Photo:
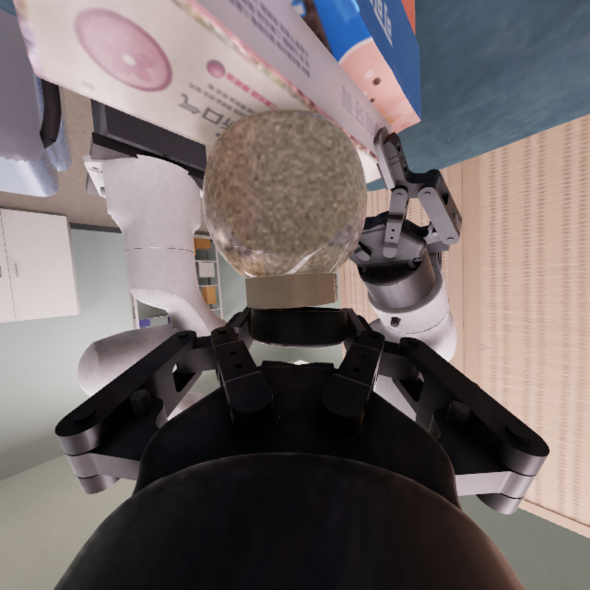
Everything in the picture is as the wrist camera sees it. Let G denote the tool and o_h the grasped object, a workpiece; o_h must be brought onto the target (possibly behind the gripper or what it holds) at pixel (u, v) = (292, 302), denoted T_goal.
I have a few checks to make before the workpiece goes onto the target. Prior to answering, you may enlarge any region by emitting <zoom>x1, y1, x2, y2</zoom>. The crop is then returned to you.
<zoom>200, 200, 410, 410</zoom>
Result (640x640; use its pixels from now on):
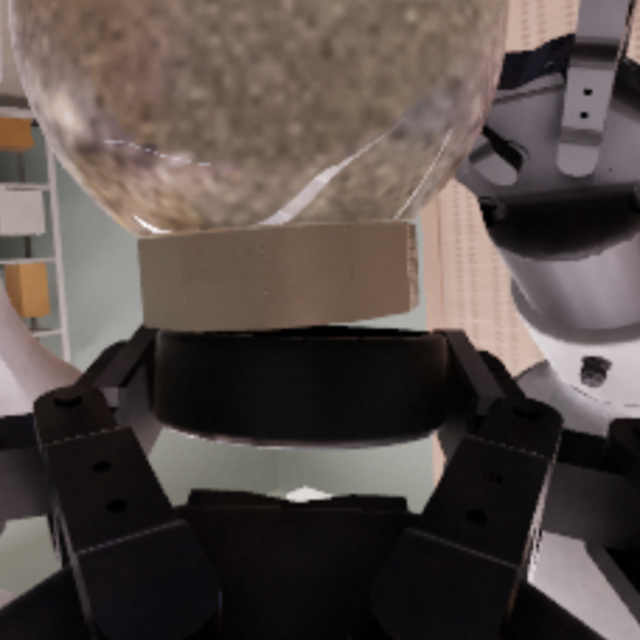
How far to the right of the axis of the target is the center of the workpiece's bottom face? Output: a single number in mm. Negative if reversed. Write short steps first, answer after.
Leading end at (301, 329), target at (281, 312)
Gap along the axis ≈ 5.3 mm
Pushed straight on, it lands at (299, 306)
Its miss has a component of 18.9 px to the right
Scale that way ≈ 4.49 px/mm
Offset = 18.9 / 4.49 = 4.2 mm
Answer: 4.2
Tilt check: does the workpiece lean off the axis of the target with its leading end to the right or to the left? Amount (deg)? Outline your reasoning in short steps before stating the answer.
Leading end at (301, 329)
20 mm back along its center line: (299, 416)
If it were straight, that would be at (306, 414)
The difference has a component of 7.0 px to the left
At about 4.31 px/mm, that's 7.0 / 4.31 = 1.6 mm
Its rear end leans asin(1.6 / 20) = 5° that way, so its leading end points to the right
Answer: 5° right
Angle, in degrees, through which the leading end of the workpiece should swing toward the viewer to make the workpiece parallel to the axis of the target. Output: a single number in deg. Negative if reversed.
5
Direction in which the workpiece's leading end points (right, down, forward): [0.02, -1.00, 0.02]
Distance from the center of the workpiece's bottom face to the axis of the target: 11.0 mm
